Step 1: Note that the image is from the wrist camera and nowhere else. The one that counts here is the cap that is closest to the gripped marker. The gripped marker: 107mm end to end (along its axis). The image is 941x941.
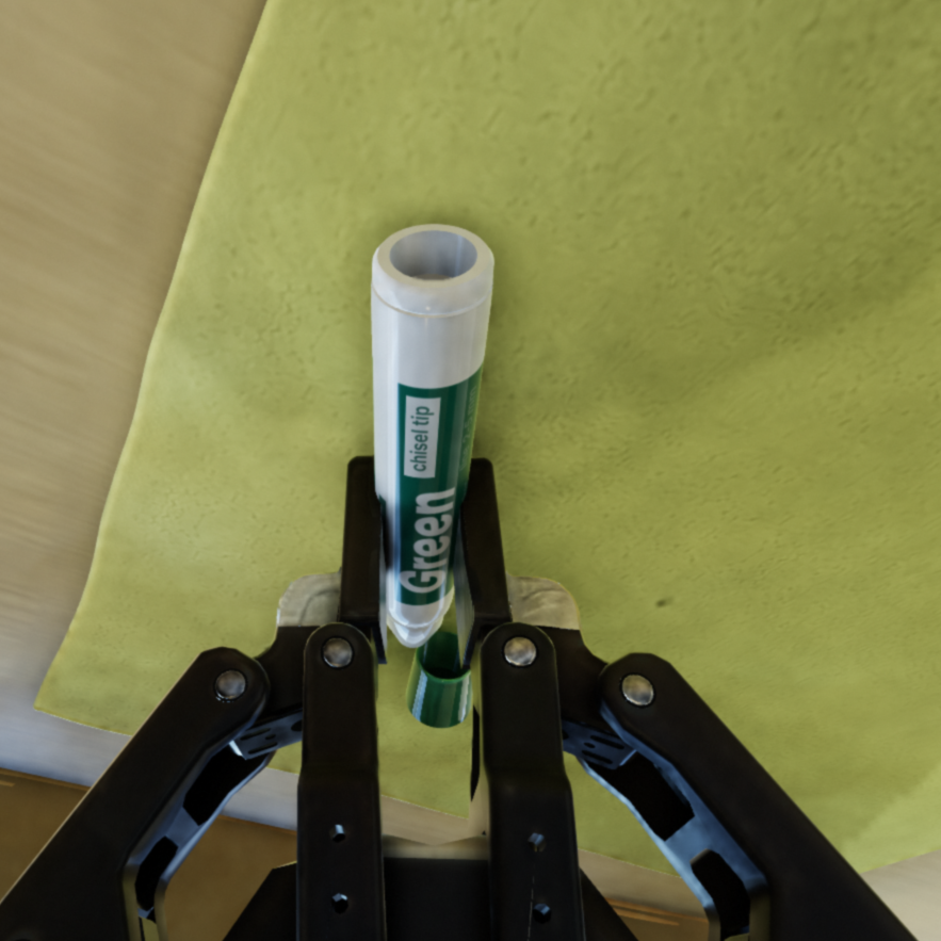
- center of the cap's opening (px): (445, 655)
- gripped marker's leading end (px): (412, 633)
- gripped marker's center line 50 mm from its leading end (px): (419, 509)
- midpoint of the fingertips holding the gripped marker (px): (417, 485)
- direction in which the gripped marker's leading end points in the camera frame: [0.05, 0.61, 0.79]
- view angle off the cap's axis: 33 deg
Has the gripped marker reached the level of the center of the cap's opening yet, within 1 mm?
no
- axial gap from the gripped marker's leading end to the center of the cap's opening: 12 mm
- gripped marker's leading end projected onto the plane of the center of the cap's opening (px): (410, 660)
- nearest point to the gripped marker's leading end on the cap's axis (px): (449, 629)
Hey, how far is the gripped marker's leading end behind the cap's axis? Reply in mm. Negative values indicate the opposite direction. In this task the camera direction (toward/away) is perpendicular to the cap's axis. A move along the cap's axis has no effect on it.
-3
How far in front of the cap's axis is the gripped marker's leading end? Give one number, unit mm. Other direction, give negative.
3
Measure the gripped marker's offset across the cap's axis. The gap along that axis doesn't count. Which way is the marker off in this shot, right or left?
It's off to the left.
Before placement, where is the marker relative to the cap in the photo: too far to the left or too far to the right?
It's too far to the left.
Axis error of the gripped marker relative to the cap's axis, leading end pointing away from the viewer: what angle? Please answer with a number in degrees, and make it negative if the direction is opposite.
5
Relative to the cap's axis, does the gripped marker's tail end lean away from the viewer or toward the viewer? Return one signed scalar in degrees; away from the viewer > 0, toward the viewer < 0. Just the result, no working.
-5
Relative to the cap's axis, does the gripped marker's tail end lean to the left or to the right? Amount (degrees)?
left, 1 deg
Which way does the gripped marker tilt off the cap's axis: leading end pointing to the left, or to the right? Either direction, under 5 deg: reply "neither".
neither
